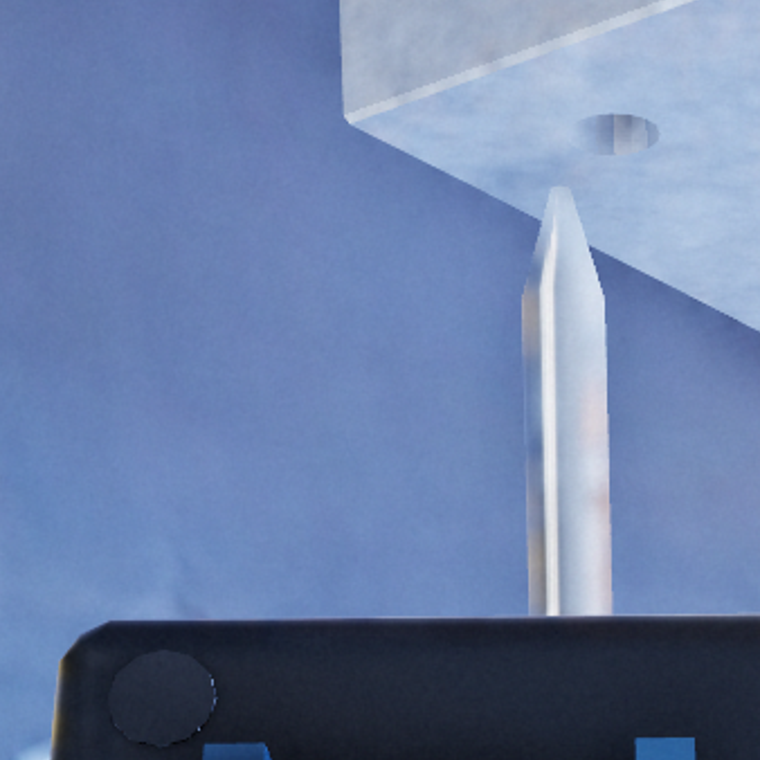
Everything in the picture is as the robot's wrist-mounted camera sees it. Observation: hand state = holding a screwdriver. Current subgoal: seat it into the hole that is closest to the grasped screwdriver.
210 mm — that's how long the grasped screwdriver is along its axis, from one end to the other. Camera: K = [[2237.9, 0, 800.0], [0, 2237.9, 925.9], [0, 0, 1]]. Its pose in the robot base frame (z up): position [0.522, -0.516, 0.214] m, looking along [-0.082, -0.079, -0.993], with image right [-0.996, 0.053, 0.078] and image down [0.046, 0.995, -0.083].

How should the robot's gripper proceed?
Swing the screwdriver's tail end 2° towards the camera, pivoting on its leading end. Move the screwdriver 4.0 mm right and 3.2 mm towards the camera. Then slide it straight in.
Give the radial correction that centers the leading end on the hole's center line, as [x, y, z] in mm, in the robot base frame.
[-4.0, 0.0, 3.2]
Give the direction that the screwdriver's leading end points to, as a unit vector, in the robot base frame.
[-0.03, -1.00, 0.04]
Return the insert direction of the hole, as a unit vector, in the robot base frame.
[0.00, -1.00, 0.00]
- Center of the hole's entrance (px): x=613, y=135
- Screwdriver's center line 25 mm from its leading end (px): x=567, y=531
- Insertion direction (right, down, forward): [-0.05, -1.00, 0.08]
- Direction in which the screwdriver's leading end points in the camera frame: [-0.02, -1.00, 0.04]
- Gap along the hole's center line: 2.6 mm
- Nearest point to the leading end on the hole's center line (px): x=615, y=169
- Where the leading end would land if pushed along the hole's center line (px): x=558, y=155
